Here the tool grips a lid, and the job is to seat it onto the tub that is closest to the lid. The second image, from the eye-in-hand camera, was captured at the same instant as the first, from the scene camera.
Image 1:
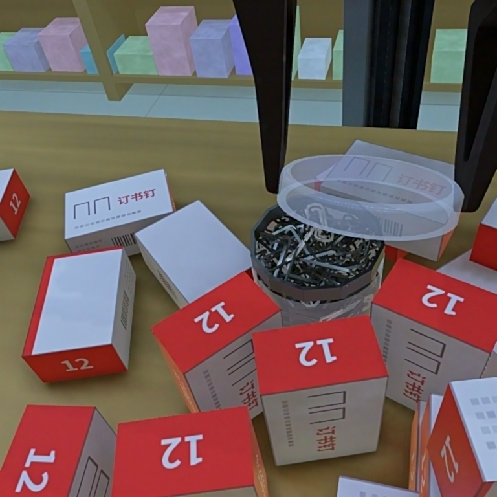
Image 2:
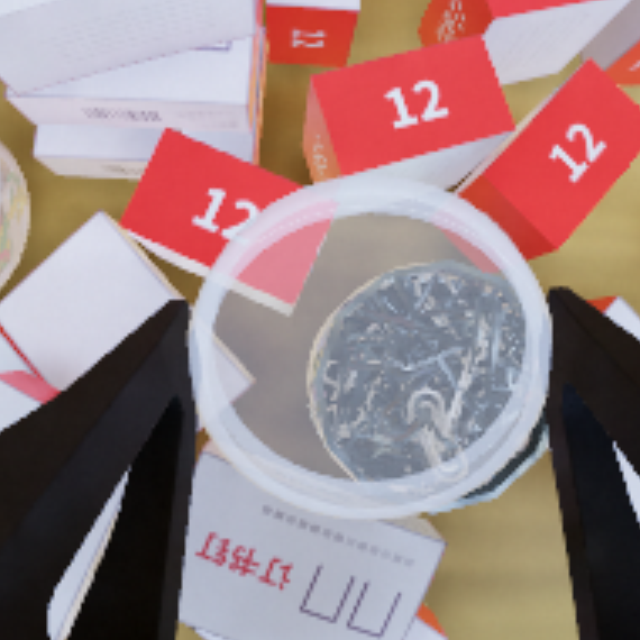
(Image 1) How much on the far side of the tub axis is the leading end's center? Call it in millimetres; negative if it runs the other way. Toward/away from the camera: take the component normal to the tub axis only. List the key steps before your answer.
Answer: Image 1: leading end at (365, 204), tub at (315, 237)
Image 2: leading end at (369, 349), tub at (442, 387)
Let g be the gap along the axis, d the offset away from image 1's camera, and s the offset to the right in image 1
s ≈ 16.4 mm
In image 1 it looks 9.7 mm out along the axis: 0.69 g + 0.72 d - 0.05 s = 9.7
In image 2 it looks -2.9 mm across the axis (down is positive): 0.94 d + 0.33 s = -2.9
Solving: g = 24.5 mm, d = -8.8 mm
Answer: -8.8

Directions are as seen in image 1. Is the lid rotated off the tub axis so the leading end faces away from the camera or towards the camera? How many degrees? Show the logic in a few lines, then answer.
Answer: If it were straight, the lid would be seen about 48° from end-on
It's seen about 71° from end-on
Its back end leans 71 - 48 = 23° away from the camera, so its leading end points towards the camera
Answer: 23° towards

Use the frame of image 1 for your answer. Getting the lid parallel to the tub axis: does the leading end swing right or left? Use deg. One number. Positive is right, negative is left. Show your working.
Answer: Leading end at (365, 204)
10 mm back along its center line: (369, 173)
If it were straight, that would be at (366, 179)
The difference has a component of 3.9 px right
At about 3.38 px/mm, that's 3.9 / 3.38 = 1.2 mm
Its back end leans asin(1.2 / 10) = 7° that way, so its leading end points left
Answer: 7
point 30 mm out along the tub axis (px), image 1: (313, 172)
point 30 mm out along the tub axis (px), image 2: (484, 398)
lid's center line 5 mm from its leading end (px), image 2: (370, 362)
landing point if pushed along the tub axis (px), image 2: (354, 348)
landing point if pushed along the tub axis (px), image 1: (361, 255)

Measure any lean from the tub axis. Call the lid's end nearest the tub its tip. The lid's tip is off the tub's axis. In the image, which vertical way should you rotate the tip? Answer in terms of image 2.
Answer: Down

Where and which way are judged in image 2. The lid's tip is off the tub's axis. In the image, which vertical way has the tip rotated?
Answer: Up
